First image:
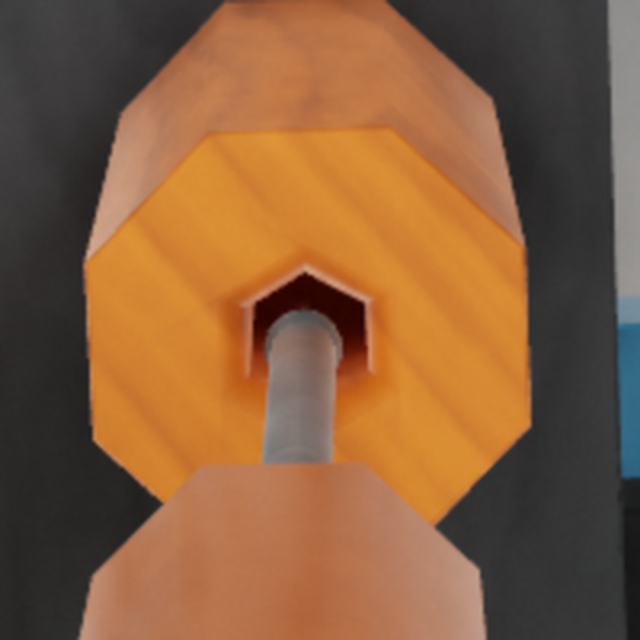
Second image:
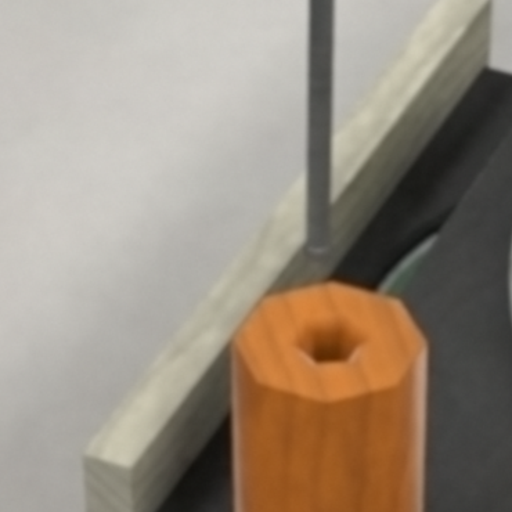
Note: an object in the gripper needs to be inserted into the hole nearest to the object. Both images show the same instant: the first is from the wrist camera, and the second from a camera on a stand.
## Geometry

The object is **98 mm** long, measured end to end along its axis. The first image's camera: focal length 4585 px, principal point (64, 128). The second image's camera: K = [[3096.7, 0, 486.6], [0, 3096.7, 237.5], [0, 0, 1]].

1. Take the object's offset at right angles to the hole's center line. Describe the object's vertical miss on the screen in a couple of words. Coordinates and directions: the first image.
Too far up
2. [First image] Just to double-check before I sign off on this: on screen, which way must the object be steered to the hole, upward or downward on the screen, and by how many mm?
Downward, 4 mm
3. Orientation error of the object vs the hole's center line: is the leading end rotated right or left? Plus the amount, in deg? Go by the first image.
Right, 1°
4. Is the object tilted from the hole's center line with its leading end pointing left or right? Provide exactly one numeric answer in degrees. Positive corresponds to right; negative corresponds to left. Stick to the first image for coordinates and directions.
+1
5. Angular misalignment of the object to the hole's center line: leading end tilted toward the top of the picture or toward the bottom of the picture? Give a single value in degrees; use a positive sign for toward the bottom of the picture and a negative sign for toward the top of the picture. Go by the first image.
-1
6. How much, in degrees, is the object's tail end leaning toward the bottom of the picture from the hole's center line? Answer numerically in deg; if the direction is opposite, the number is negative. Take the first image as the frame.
+1
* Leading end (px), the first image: (303, 339)
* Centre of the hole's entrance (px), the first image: (307, 344)
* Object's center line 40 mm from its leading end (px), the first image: (290, 580)
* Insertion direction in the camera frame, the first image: [0.05, -0.17, 0.98]
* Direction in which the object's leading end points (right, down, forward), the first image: [0.06, -0.19, 0.98]
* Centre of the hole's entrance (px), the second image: (329, 340)
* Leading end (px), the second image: (317, 260)
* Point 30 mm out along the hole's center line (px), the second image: (329, 137)
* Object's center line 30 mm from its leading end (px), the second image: (321, 47)
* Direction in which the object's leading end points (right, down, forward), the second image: [-0.05, 0.81, 0.59]
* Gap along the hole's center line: 15 mm
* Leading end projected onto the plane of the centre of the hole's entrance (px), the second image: (317, 356)
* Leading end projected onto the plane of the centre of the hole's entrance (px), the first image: (304, 275)
